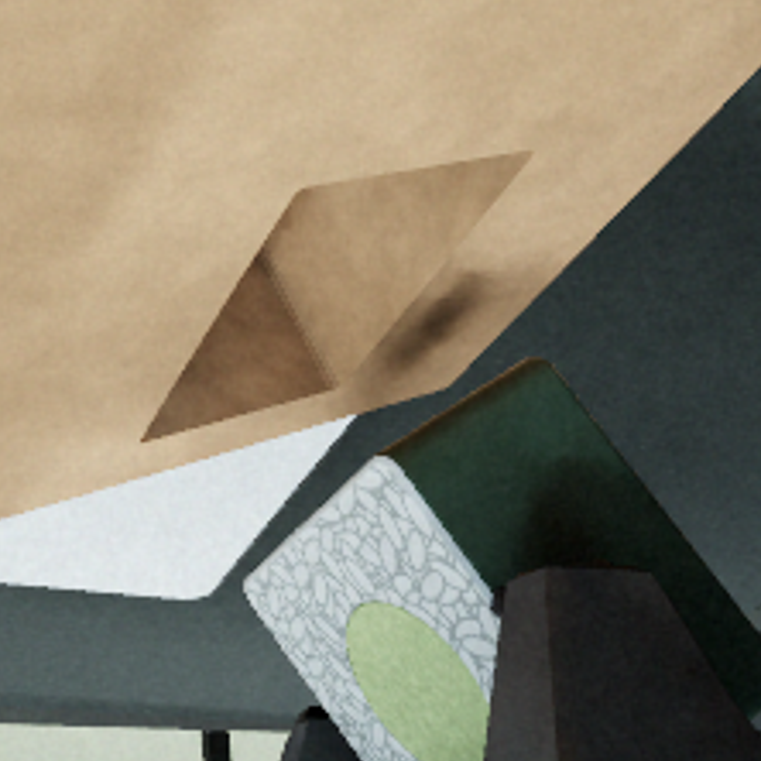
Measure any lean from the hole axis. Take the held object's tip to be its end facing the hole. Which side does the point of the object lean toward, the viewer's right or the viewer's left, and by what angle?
The viewer's left, 8°

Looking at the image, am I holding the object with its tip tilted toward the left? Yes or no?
Yes

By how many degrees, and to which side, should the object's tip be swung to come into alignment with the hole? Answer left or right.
8 degrees, right

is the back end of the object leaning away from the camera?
yes

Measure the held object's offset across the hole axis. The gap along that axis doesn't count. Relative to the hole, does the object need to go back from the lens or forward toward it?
Forward toward the lens, 11 mm.

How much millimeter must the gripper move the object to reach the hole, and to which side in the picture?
3 mm to the right

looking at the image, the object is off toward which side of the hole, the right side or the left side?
the left side
